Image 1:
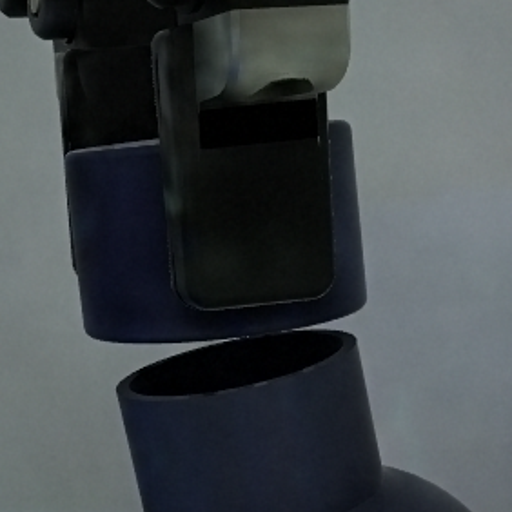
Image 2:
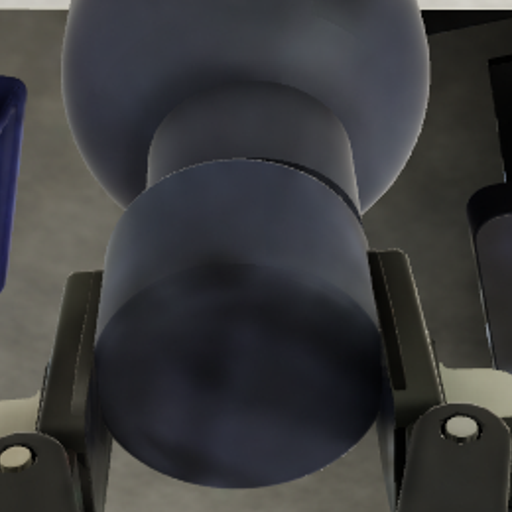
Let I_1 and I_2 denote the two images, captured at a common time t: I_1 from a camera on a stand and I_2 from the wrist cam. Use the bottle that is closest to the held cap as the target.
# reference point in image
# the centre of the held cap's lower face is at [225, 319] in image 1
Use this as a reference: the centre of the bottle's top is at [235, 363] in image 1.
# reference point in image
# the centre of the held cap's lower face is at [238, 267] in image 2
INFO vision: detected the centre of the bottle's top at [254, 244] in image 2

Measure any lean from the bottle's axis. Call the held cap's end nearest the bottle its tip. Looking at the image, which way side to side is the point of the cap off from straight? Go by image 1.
Left
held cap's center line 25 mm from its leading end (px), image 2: [240, 375]
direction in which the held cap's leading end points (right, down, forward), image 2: [-0.04, -0.50, 0.86]
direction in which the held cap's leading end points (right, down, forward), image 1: [0.12, 0.98, 0.15]
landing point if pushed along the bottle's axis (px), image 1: [234, 359]
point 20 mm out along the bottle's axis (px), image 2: [258, 334]
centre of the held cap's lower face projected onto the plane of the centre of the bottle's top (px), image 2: [237, 241]
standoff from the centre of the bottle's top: 0.0062 m
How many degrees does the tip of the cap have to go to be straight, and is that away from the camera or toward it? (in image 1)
2°, away from the camera
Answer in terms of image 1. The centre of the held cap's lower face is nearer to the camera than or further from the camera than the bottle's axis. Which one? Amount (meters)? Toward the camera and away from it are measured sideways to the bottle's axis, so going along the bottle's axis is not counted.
further, 0.0029 m
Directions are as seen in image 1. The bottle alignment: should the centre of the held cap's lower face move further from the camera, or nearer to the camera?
nearer
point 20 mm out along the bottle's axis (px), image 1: [207, 231]
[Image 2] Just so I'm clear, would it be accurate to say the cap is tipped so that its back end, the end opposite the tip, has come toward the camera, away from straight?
Yes
